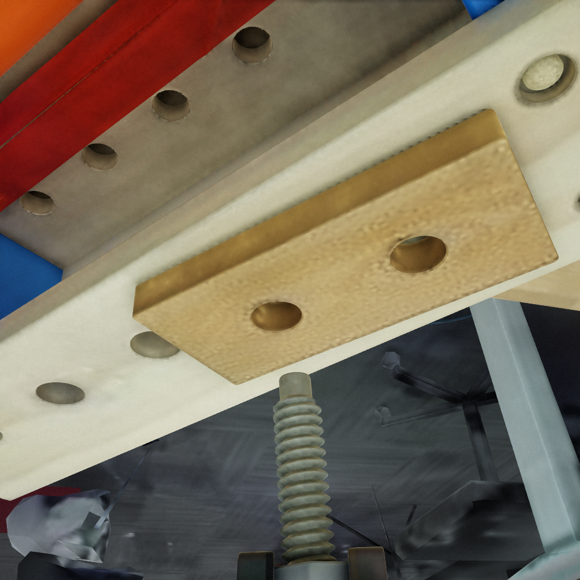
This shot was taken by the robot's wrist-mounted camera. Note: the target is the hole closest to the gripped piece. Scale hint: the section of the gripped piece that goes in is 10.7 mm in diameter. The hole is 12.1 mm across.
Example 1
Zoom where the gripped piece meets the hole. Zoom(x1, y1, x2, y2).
zoom(50, 200, 390, 540)
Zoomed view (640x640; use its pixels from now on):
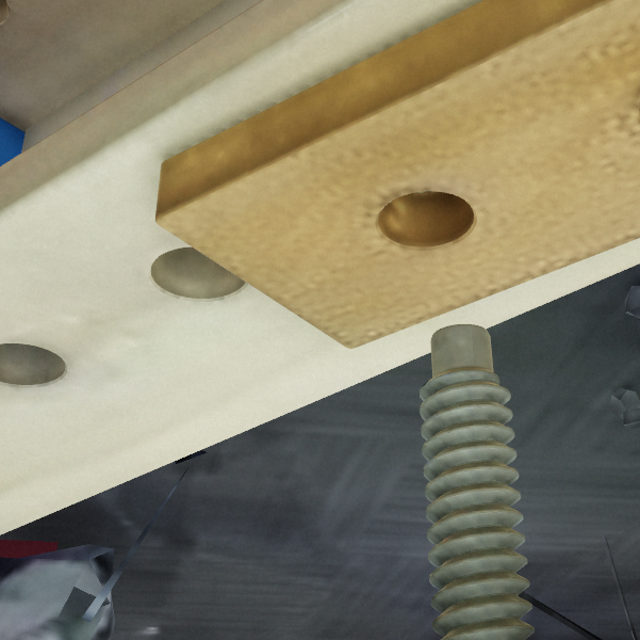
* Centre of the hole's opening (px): (426, 221)
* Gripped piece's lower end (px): (459, 334)
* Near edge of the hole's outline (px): (423, 192)
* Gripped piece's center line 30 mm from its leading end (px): (479, 585)
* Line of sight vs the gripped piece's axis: 66 deg
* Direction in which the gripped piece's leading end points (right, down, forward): [-0.07, -0.85, 0.53]
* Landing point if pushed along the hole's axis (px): (452, 246)
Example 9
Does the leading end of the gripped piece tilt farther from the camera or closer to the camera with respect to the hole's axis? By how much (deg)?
Closer, 6 deg
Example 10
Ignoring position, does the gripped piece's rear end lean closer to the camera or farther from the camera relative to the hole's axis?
Farther
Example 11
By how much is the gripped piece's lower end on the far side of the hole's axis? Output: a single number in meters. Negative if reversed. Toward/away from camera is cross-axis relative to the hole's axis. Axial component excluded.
0.0059
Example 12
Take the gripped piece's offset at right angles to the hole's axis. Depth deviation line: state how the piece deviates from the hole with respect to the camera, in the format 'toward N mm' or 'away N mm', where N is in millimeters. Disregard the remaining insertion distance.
away 5.9 mm
